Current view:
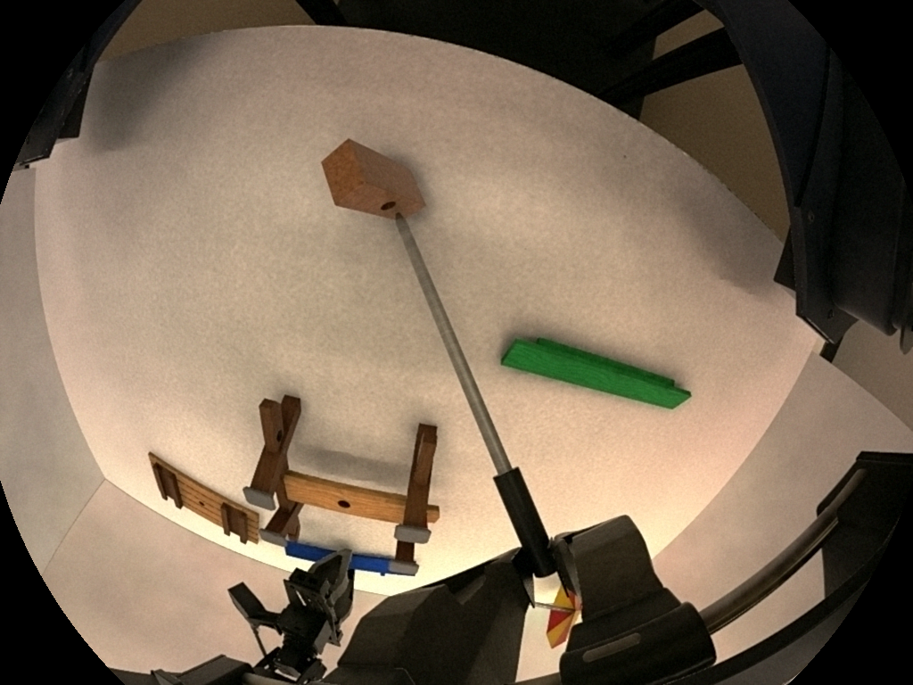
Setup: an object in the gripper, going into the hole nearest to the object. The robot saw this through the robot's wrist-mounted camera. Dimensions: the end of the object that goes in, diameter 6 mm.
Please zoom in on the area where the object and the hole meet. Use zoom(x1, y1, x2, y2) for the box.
zoom(340, 170, 440, 270)
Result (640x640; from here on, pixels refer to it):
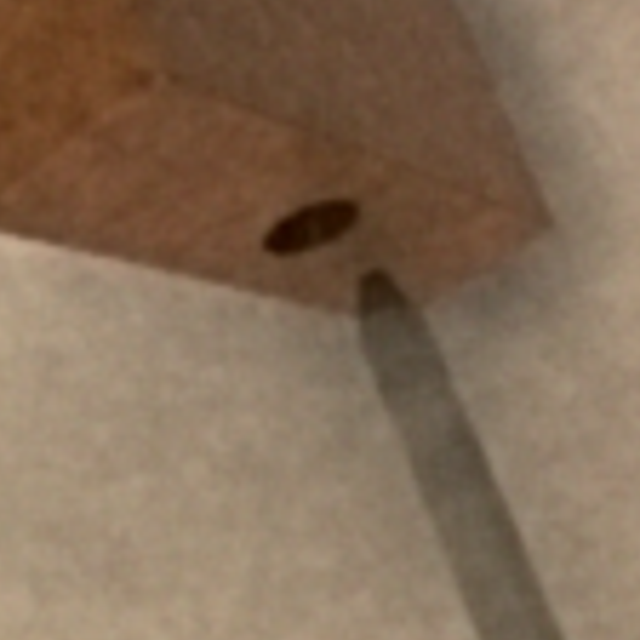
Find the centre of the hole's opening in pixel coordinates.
[311, 227]
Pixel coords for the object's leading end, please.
[371, 278]
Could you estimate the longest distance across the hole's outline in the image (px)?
105 px
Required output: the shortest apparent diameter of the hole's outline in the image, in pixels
44 px
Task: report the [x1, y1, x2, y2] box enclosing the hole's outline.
[261, 198, 360, 255]
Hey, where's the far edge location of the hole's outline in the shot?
[319, 247]
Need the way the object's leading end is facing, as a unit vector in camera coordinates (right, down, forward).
[-0.37, -0.87, 0.34]
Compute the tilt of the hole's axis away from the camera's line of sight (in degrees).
64°
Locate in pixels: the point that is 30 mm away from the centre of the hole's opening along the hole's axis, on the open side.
[441, 549]
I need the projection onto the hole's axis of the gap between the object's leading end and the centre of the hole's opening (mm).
2.3 mm
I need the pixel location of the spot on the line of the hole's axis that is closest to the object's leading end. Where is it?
[320, 250]
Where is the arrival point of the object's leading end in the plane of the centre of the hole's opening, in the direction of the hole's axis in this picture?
[362, 256]
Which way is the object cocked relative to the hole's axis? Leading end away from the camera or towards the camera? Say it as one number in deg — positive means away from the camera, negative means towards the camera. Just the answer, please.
21
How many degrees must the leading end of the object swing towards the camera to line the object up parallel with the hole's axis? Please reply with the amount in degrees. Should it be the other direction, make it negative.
21
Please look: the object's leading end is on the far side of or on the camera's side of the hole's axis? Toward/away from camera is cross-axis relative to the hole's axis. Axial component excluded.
far side
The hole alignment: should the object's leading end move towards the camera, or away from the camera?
towards
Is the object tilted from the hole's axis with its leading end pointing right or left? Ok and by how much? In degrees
0°
